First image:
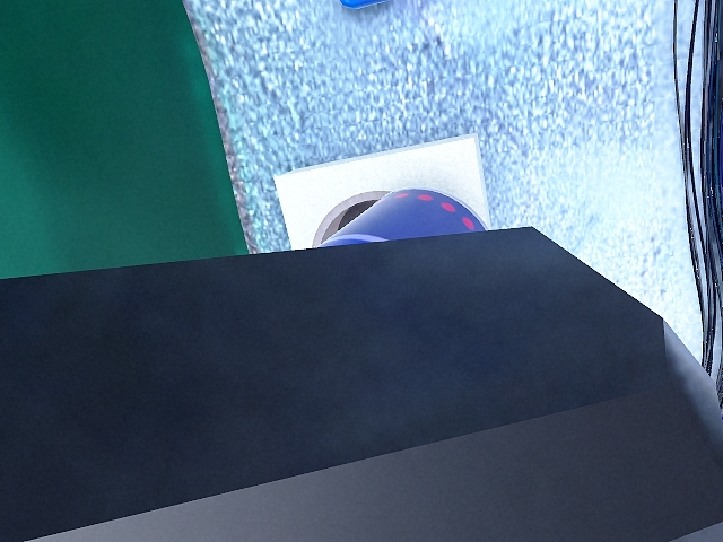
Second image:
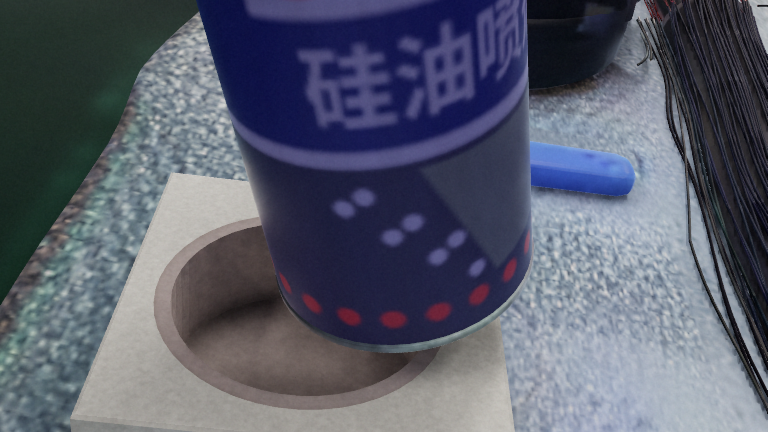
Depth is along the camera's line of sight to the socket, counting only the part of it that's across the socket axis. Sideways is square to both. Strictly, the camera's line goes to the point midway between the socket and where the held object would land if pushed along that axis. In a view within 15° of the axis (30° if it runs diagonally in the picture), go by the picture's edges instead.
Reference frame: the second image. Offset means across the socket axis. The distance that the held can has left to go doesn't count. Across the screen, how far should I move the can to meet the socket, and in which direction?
24.4 mm to the left
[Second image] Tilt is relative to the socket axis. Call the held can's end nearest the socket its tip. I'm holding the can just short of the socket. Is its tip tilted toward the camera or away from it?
Away from the camera.
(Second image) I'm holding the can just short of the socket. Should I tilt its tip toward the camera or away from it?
Toward the camera.
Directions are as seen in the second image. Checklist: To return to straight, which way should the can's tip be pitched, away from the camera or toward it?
The tip should be pitched 6.5° toward the camera.
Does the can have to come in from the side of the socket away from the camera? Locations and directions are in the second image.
Yes
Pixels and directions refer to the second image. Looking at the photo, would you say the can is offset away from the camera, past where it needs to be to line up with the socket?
Yes
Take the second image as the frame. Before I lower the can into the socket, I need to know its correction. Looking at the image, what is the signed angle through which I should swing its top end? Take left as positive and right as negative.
-14.3°
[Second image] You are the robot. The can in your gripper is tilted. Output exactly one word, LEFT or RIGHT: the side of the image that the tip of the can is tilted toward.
RIGHT
